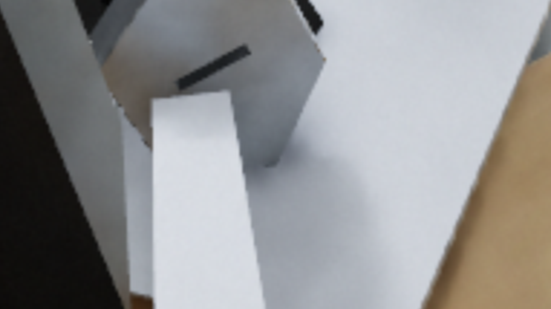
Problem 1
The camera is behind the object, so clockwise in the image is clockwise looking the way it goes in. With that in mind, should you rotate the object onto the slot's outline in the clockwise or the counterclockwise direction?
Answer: Rotate it in the counterclockwise direction.
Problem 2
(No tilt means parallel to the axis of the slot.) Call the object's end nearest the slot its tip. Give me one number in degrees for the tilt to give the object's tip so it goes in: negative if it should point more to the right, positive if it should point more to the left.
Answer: +5°
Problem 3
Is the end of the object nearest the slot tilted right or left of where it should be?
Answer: right
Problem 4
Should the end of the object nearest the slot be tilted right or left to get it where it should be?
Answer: left
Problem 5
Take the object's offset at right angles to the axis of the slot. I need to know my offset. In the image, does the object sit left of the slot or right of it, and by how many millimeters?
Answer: Left of it, 9.1 mm
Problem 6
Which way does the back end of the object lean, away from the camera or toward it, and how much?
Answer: Toward the camera, 11 degrees.
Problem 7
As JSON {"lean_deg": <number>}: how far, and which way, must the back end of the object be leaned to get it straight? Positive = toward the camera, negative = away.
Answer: {"lean_deg": -11}
